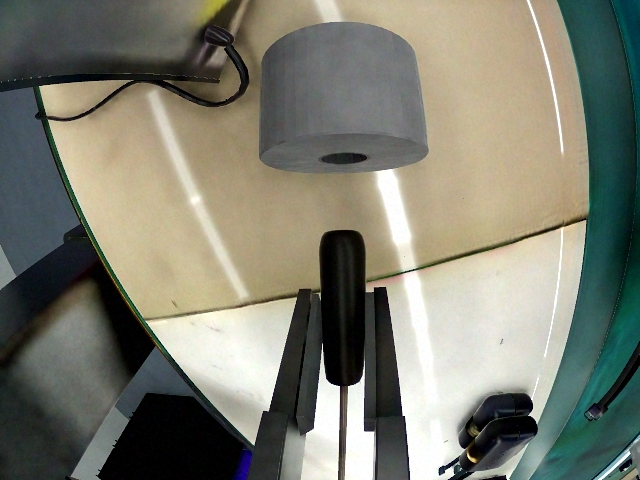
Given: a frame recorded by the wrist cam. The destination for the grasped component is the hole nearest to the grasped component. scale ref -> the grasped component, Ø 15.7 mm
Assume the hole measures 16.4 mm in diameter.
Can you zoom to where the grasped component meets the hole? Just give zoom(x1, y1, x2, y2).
zoom(170, 90, 470, 390)
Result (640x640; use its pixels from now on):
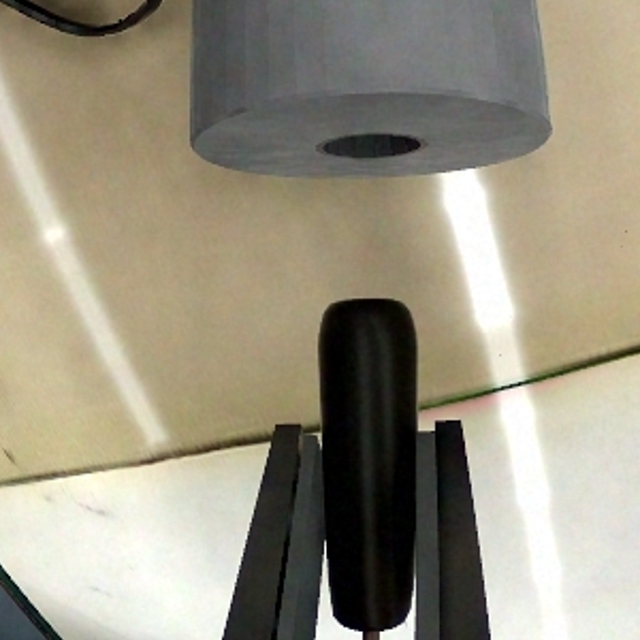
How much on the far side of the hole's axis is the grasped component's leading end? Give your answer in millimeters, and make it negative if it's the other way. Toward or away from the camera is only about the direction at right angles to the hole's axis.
-5.2
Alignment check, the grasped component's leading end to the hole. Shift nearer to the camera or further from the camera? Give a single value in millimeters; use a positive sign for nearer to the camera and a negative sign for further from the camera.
-5.2
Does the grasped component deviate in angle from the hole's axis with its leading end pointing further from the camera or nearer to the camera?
Further
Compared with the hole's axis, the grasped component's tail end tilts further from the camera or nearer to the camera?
Nearer
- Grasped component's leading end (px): (366, 300)
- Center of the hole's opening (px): (371, 146)
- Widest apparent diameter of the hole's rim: 99 px
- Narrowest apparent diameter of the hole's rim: 22 px
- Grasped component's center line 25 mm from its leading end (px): (369, 458)
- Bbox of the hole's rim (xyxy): [322, 134, 421, 157]
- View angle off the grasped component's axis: 86 degrees
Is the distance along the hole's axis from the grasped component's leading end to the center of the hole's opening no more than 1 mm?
No
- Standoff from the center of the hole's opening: 25.7 mm
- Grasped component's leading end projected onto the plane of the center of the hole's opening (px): (360, 140)
